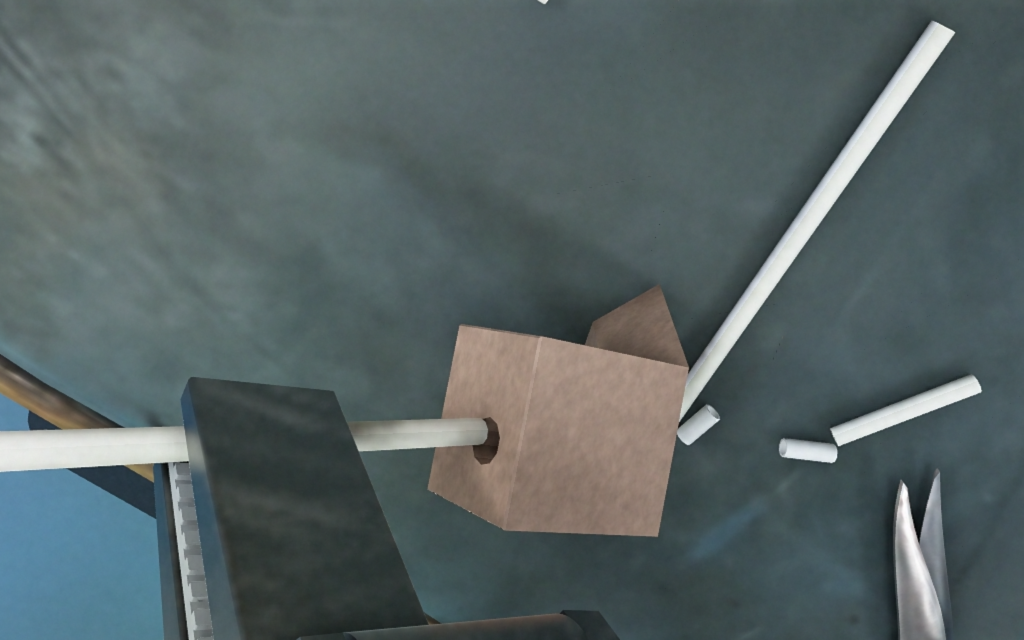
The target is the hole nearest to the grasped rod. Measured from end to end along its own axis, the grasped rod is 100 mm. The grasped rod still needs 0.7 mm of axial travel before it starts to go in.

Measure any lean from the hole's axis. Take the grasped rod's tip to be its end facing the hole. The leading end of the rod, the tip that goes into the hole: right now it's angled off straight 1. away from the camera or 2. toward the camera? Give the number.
1

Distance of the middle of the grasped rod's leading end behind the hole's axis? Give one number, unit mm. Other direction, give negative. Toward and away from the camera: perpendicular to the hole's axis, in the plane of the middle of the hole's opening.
2

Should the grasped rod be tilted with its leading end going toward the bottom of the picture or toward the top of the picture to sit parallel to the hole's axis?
down

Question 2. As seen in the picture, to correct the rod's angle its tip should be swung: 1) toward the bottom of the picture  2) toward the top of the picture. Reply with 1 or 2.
1
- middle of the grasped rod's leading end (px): [479, 431]
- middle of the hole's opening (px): [485, 440]
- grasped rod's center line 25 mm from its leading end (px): [371, 435]
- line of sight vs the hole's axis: 56°
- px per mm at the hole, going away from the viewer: 2.8
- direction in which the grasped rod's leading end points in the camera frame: [0.74, 0.06, 0.67]
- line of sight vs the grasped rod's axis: 50°
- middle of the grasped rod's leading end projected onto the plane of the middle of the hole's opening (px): [482, 431]
